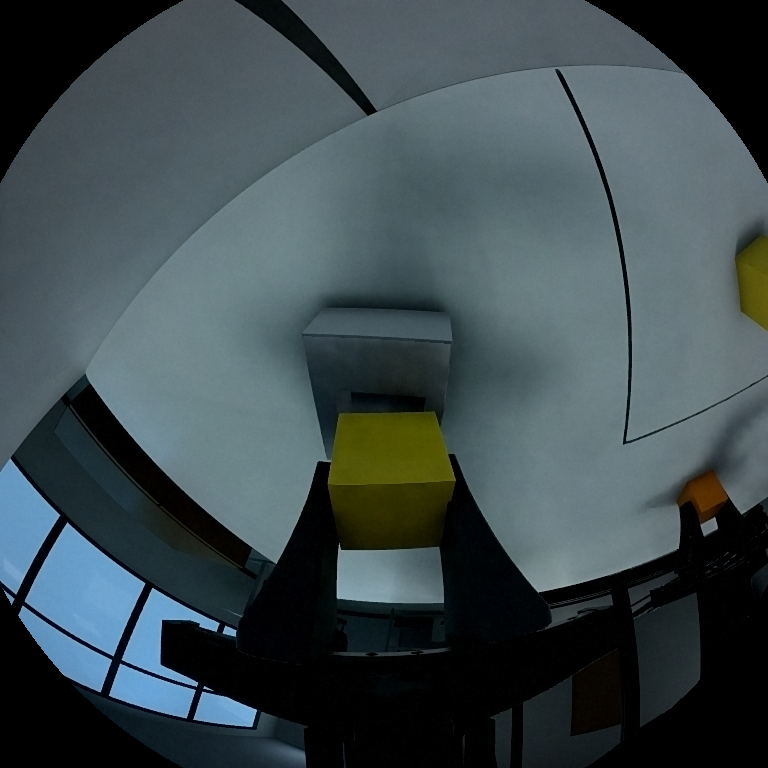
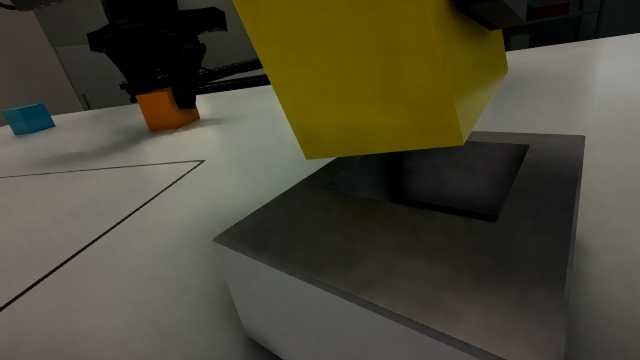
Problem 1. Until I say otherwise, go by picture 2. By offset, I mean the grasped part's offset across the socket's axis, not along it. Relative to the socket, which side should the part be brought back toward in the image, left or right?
Right

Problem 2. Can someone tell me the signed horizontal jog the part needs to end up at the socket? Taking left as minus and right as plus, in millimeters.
+4.7 mm

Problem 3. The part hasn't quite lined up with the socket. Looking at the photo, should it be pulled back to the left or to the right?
It should be pulled back to the right.

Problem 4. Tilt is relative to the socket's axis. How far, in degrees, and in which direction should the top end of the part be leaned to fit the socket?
13° to the right

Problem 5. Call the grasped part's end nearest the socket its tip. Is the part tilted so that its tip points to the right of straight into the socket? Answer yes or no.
yes

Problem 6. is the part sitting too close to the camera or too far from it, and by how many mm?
too far from the camera, 2.6 mm

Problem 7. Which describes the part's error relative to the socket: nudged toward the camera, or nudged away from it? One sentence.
It's nudged away from the camera.
